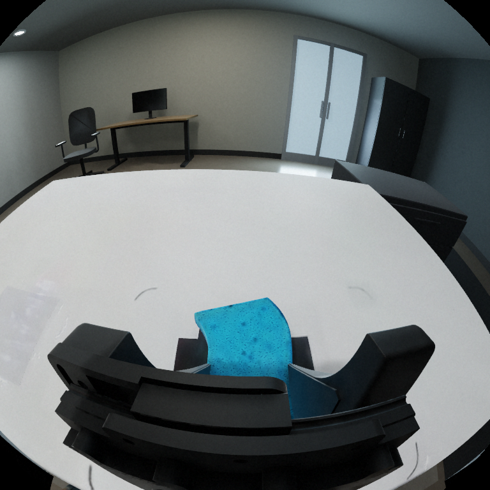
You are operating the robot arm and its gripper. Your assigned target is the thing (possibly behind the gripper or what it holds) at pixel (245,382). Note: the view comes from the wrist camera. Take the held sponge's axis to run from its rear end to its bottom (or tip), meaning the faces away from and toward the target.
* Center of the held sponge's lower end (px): (247, 371)
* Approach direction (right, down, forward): [-0.06, 0.79, 0.61]
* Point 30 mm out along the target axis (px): (247, 373)

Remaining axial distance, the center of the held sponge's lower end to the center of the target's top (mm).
Hard to tell from this far: about 43 to 68 mm. A closer look would settle it.
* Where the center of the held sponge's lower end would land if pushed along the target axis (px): (243, 389)
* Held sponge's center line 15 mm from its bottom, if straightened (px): (249, 365)

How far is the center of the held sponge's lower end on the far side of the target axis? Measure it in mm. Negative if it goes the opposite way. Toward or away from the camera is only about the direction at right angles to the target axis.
-9

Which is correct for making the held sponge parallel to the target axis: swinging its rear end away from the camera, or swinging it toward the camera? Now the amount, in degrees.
Toward, 0.2°
